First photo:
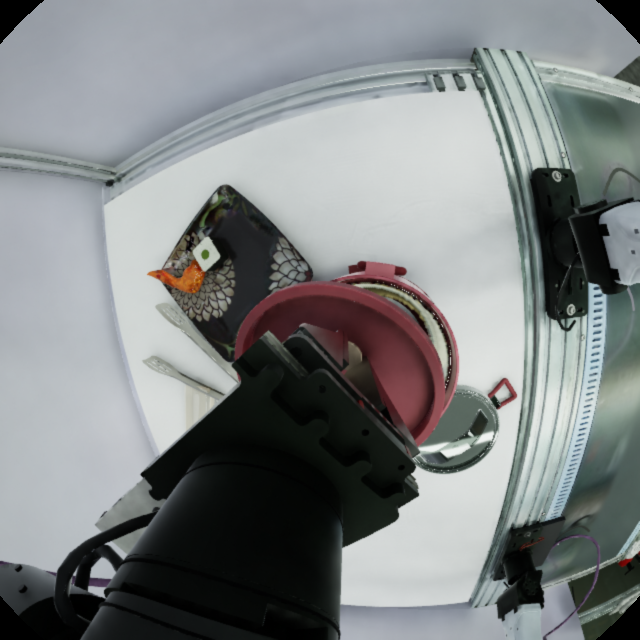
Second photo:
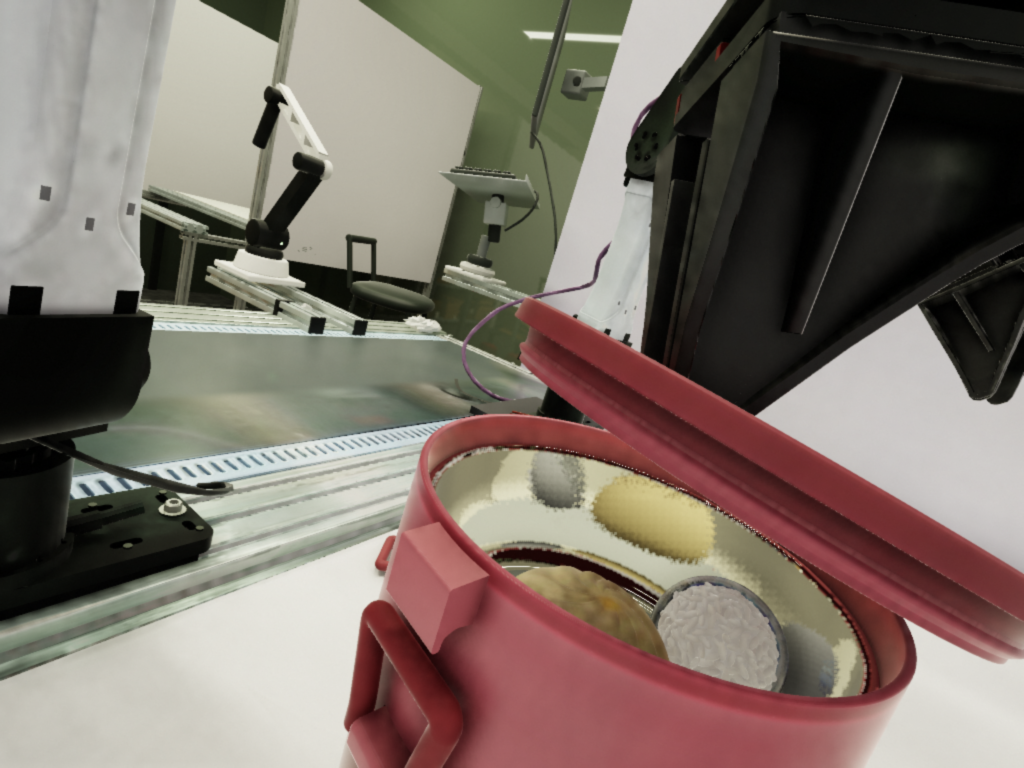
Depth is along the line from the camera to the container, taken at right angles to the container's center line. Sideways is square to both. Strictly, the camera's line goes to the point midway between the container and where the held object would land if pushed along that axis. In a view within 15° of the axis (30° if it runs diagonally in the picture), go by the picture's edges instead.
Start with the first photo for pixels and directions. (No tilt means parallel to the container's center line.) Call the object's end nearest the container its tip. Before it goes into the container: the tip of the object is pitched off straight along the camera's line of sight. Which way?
Toward the lens

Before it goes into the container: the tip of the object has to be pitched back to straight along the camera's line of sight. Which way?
Away from the lens

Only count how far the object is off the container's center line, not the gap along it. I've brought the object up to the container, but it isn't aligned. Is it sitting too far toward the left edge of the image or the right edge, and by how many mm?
The left edge, 16.0 mm

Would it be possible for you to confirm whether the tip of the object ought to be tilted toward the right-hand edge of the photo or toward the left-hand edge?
It ought to be tilted toward the left-hand edge.

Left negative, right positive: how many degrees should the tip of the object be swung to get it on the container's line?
-2°

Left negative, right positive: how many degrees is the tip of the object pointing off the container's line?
2°
